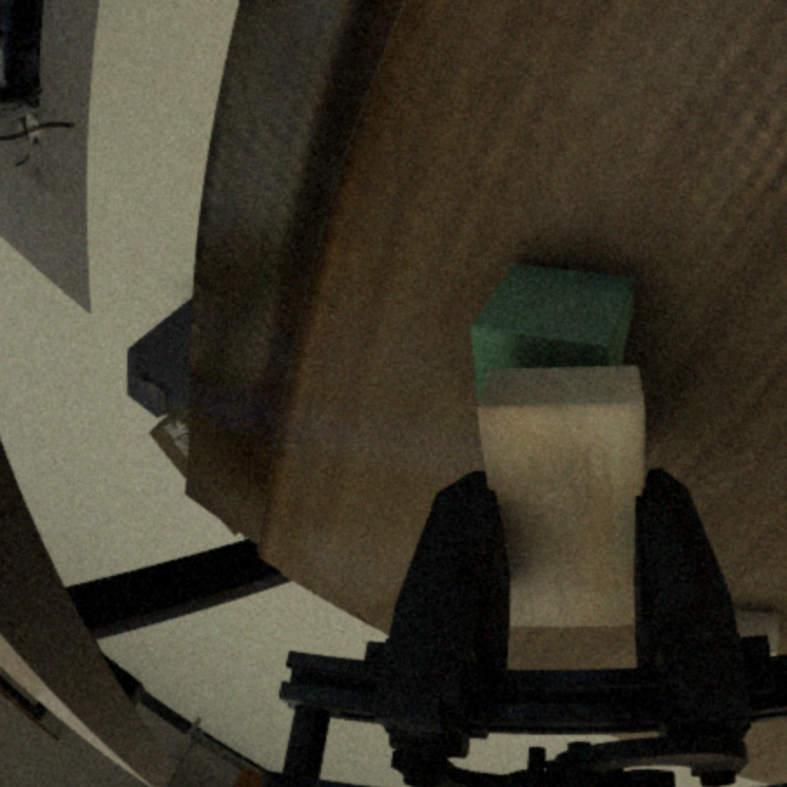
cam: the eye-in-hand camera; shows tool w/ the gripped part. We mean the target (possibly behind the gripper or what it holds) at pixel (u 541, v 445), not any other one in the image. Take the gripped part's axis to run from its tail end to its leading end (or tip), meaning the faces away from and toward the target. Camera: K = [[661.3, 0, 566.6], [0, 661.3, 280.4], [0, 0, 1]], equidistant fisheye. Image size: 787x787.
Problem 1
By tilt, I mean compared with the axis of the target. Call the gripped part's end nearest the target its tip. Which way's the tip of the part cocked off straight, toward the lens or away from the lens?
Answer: Away

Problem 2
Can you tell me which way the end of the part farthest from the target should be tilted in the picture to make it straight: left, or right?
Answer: Left

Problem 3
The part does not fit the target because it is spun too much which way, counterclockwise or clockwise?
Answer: counterclockwise

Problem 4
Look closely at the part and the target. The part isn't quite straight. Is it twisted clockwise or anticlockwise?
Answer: anticlockwise

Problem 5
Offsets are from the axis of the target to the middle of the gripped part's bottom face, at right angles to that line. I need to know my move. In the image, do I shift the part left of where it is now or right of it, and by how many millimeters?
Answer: Left of it, 9.6 mm
